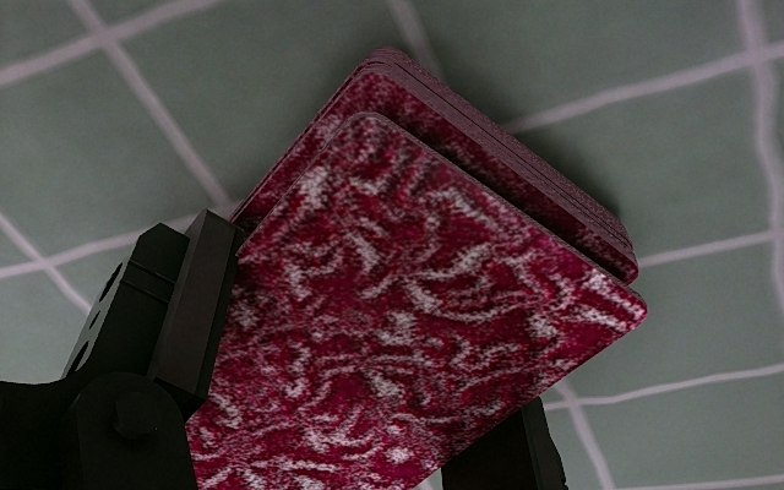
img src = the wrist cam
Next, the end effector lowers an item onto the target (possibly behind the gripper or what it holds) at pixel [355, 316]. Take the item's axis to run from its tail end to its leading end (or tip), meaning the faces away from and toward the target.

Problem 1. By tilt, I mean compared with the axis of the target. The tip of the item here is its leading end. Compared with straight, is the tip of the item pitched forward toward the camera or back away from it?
The tip is pitched back away from the camera.
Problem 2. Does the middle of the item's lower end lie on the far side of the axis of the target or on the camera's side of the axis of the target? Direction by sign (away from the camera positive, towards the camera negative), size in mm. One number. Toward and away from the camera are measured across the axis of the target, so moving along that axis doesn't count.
0.1
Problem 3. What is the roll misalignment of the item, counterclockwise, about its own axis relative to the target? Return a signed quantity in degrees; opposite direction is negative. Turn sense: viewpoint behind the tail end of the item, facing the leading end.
0
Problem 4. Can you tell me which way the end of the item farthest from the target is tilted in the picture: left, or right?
Right
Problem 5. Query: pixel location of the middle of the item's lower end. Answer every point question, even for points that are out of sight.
x=345, y=373
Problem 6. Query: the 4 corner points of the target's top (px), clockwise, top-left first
x=370, y=57, x=651, y=268, x=347, y=469, x=117, y=354
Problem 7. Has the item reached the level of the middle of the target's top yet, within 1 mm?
No
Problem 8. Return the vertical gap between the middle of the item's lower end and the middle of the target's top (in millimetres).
13.4
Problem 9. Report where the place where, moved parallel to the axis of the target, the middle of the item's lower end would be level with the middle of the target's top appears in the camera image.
x=356, y=316
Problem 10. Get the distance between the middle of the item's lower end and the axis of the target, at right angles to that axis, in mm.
0.2
